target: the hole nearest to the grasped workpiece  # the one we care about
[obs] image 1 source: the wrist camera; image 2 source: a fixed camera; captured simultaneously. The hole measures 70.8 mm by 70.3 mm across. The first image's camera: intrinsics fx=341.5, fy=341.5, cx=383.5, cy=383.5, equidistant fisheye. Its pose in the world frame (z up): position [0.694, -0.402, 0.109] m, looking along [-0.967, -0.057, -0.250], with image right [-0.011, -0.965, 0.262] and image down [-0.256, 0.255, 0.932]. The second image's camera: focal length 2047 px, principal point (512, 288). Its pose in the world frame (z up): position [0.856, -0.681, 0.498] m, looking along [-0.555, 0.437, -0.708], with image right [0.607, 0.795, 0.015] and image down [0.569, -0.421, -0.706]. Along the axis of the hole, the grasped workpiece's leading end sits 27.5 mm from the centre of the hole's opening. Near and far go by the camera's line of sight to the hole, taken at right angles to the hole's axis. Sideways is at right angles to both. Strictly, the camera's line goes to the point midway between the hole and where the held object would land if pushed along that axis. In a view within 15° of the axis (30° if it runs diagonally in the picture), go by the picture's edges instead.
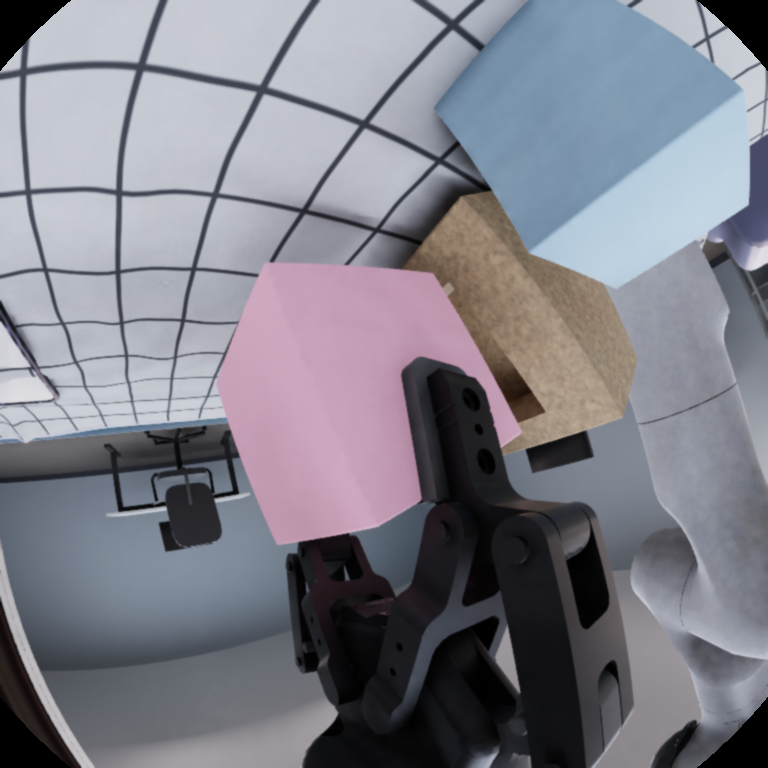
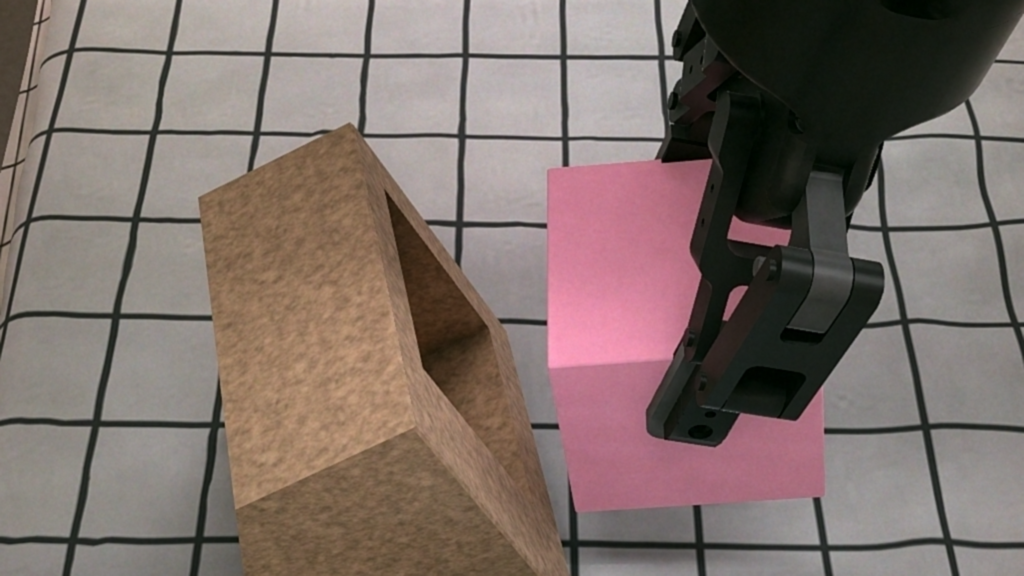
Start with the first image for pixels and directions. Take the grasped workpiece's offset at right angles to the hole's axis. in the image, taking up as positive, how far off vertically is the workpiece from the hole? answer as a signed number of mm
+6.3 mm
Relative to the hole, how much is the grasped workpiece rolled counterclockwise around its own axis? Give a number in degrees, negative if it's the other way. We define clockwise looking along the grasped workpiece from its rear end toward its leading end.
2
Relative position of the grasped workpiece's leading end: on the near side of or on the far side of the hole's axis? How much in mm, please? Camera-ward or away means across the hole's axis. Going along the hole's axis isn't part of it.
9.2 mm to the near side
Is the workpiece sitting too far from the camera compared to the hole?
No
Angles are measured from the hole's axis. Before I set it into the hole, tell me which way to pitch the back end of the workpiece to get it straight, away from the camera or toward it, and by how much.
Away from the camera by 14°
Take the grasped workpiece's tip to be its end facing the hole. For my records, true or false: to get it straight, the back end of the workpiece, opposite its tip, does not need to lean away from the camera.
False
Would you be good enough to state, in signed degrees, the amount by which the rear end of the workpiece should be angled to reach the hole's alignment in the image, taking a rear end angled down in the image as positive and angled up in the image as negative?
+16°
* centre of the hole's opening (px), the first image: (452, 377)
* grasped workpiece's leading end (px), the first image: (418, 389)
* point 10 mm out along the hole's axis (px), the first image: (441, 387)
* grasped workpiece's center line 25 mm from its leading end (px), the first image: (375, 401)
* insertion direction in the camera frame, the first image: [0.66, -0.51, 0.55]
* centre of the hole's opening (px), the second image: (458, 346)
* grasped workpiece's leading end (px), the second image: (561, 341)
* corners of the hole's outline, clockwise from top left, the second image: (383, 187), (488, 327), (533, 504), (422, 368)
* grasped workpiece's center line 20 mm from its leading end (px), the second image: (632, 336)
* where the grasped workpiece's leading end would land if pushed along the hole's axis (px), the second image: (474, 381)
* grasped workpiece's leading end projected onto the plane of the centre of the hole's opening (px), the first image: (453, 359)
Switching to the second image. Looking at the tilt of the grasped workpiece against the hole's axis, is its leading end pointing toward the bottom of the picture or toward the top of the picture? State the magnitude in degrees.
21° up
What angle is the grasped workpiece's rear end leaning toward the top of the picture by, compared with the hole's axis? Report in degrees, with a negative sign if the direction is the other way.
-21
